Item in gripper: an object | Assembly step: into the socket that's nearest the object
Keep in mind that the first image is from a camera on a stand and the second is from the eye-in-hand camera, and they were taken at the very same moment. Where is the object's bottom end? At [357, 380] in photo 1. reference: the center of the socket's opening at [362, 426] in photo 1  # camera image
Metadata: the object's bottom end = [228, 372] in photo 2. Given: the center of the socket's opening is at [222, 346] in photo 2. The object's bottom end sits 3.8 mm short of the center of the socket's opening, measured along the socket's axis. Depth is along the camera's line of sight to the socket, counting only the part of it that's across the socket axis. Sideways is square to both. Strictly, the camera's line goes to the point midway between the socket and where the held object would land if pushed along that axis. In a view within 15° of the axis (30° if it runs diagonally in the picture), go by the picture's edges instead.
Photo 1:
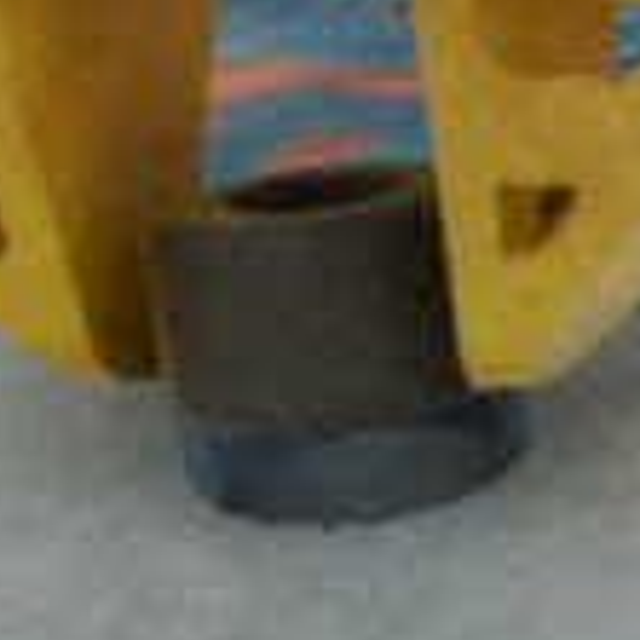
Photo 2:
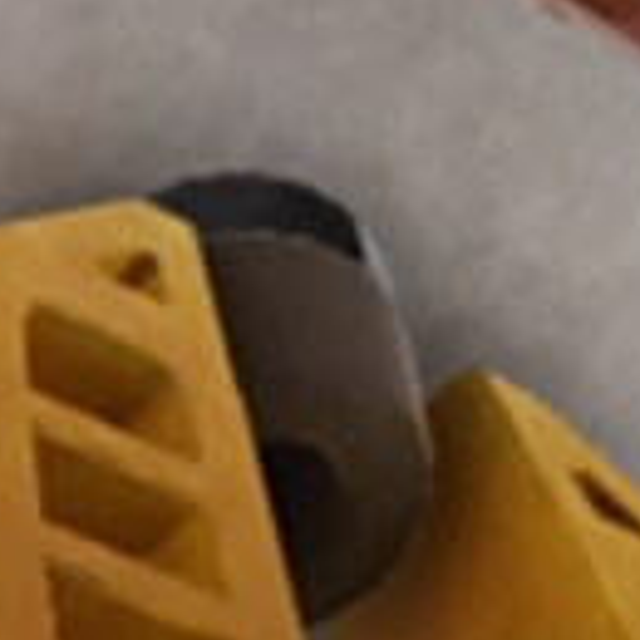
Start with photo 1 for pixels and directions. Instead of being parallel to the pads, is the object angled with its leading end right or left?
Right

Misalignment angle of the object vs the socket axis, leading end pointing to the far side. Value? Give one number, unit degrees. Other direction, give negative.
-15

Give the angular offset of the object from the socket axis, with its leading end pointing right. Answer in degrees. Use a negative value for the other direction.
+1

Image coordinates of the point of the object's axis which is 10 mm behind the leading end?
[327, 246]

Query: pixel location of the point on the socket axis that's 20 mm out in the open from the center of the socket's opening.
[312, 179]

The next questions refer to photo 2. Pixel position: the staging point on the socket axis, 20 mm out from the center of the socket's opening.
[286, 486]

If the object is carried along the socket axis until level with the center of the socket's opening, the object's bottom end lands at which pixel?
[217, 348]

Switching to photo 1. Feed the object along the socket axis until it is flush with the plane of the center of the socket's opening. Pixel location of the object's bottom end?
[366, 425]

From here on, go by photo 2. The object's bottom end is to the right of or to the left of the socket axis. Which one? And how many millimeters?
0.3 mm left
